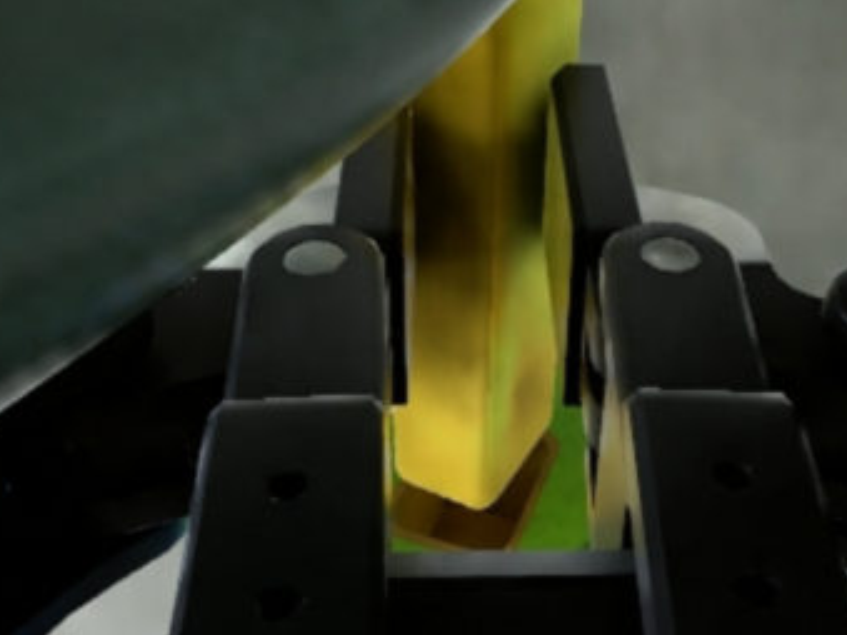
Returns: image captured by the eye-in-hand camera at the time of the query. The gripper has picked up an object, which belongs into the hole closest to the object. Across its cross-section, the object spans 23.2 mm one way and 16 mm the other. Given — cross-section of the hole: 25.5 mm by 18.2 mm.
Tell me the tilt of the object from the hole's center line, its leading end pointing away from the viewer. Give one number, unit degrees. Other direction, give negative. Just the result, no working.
-2
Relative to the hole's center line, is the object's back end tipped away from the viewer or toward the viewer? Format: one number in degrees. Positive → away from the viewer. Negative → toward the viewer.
2
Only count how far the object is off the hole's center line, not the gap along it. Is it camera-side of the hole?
Yes.
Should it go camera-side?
No.
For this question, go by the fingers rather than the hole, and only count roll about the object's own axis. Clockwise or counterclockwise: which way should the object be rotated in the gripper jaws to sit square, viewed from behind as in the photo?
Counterclockwise
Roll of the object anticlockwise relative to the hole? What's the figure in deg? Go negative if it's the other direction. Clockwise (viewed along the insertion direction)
-8
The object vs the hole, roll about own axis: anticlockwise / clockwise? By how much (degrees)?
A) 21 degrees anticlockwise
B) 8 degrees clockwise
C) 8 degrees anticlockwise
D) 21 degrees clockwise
B
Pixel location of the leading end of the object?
(474, 452)
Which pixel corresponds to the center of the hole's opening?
(472, 480)
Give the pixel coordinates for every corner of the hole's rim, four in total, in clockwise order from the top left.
(447, 412), (554, 440), (502, 559), (383, 524)
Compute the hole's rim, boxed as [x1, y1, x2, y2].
[383, 412, 554, 559]
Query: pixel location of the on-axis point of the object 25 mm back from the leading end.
(478, 313)
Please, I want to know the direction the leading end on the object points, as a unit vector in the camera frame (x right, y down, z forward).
[-0.03, 0.83, 0.55]
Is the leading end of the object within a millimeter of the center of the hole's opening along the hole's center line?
no
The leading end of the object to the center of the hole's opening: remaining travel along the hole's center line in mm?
8.8 mm
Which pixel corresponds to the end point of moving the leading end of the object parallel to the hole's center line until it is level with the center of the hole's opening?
(473, 495)
